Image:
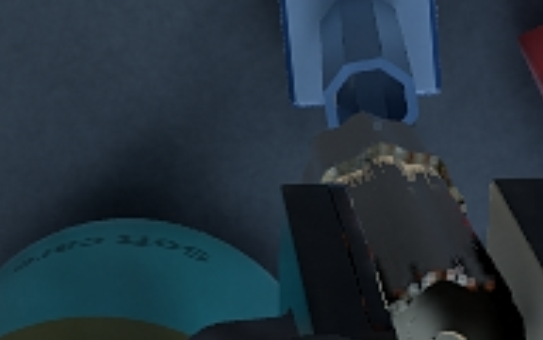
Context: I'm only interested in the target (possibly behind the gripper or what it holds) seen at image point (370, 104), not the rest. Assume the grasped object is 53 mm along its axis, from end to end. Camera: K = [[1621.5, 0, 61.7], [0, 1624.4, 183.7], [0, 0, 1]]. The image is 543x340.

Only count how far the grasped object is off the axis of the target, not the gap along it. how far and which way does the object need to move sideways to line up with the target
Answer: 1.7 mm right
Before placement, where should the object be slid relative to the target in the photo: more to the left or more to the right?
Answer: It should be slid more to the right.
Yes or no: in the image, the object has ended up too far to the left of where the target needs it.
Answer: Yes
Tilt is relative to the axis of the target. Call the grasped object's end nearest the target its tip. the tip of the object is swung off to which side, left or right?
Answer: left
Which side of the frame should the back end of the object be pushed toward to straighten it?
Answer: Left
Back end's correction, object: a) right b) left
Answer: b
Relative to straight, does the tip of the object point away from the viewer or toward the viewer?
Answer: toward
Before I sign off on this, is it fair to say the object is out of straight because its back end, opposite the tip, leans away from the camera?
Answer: Yes
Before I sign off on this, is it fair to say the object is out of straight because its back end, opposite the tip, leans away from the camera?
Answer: Yes
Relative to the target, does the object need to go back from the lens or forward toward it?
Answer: Forward toward the lens, 3.6 mm.
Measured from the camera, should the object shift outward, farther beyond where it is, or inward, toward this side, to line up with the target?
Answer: Inward
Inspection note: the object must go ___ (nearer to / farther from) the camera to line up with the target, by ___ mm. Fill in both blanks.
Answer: Nearer to, 3.6 mm
